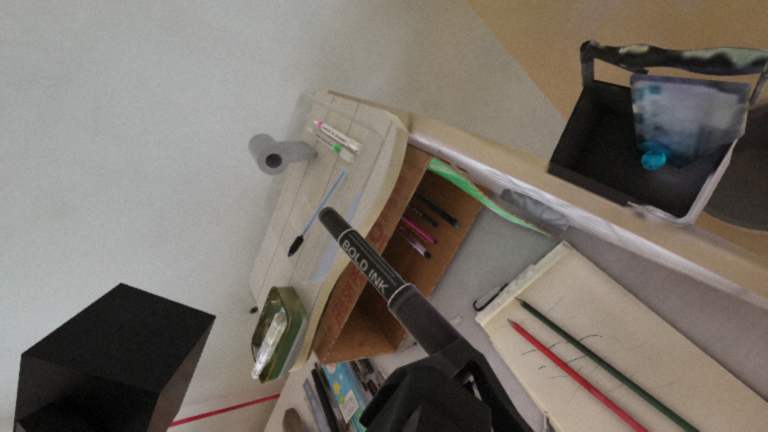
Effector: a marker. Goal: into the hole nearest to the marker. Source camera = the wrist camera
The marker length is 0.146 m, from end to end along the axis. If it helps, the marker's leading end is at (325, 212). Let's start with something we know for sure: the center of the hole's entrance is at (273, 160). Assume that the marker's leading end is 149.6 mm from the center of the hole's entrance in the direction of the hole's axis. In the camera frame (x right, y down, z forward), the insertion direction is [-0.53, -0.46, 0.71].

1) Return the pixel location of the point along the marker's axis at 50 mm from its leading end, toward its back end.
(361, 252)

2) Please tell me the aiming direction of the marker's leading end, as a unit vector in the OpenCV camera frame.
[-0.61, -0.55, 0.56]

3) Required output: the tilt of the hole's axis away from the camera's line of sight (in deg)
23 degrees

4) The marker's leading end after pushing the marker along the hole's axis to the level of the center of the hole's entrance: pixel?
(275, 153)

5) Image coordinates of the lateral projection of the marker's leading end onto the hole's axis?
(322, 222)

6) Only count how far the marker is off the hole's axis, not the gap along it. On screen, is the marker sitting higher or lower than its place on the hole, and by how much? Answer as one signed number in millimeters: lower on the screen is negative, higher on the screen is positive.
+8.1 mm

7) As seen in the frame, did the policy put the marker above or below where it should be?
Above

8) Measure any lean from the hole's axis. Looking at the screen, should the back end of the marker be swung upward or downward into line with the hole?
upward

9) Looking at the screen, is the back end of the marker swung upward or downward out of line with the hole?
downward

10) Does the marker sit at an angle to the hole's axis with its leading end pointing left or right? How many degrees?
Left, 6 degrees

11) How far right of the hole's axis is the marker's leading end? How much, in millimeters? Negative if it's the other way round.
+3.2
